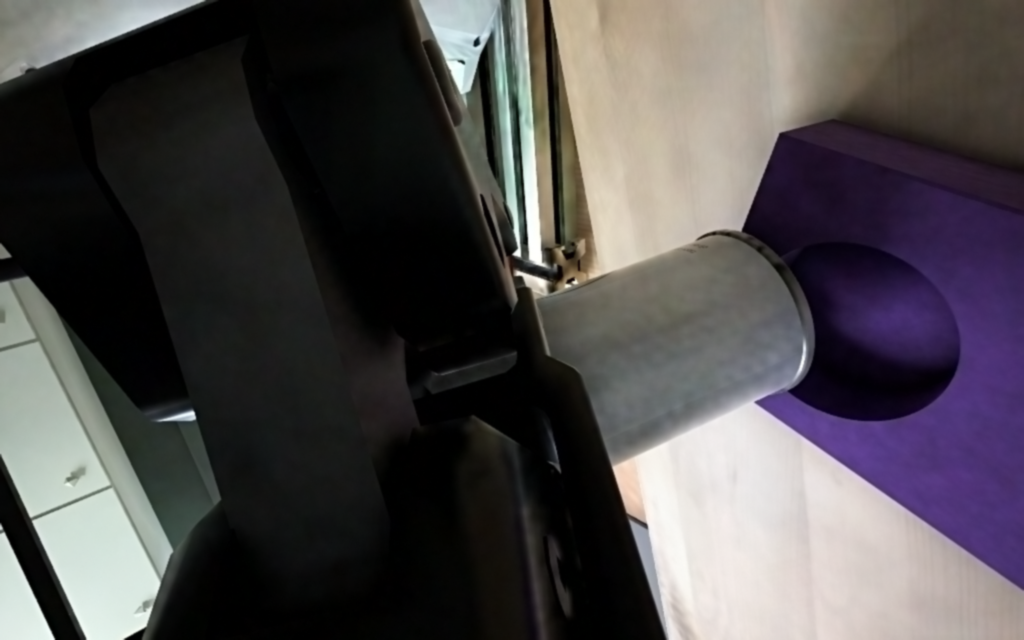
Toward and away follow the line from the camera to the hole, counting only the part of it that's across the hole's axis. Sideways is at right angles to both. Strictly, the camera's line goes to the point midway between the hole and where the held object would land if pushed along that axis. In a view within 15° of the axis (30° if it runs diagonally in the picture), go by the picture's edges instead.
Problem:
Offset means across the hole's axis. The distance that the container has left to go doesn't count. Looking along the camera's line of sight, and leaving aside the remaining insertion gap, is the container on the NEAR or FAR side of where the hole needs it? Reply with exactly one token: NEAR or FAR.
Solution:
FAR
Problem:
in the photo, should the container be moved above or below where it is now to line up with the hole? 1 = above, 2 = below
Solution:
2
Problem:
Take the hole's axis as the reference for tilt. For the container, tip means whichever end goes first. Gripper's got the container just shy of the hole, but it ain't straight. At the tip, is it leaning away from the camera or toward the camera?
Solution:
Toward
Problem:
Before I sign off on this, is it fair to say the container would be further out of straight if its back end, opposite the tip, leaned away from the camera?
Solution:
Yes
